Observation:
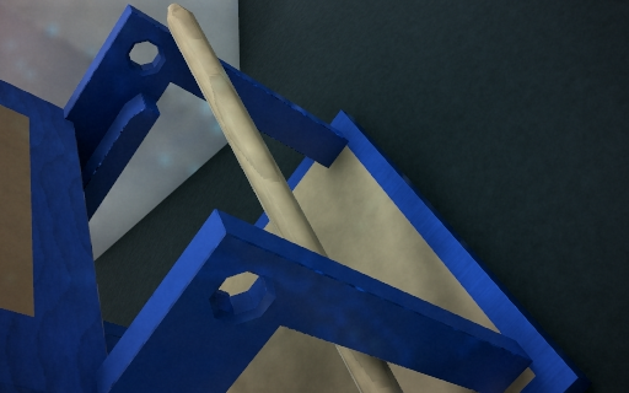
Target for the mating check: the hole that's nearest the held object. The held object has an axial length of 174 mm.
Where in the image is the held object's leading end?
[173, 7]

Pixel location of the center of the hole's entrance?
[145, 57]

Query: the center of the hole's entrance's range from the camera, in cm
22.5 cm

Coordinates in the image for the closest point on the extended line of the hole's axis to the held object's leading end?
[149, 67]

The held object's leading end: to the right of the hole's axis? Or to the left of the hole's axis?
Right

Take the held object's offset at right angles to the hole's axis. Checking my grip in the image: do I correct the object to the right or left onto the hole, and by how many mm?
Left, 14.8 mm

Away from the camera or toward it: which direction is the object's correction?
Away from the camera.

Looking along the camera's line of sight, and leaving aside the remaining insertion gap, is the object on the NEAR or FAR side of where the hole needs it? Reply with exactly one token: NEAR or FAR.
NEAR

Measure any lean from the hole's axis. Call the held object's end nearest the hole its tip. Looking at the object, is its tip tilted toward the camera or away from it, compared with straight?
toward

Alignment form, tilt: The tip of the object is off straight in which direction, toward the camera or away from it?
The tip is off straight by 27° toward the camera.
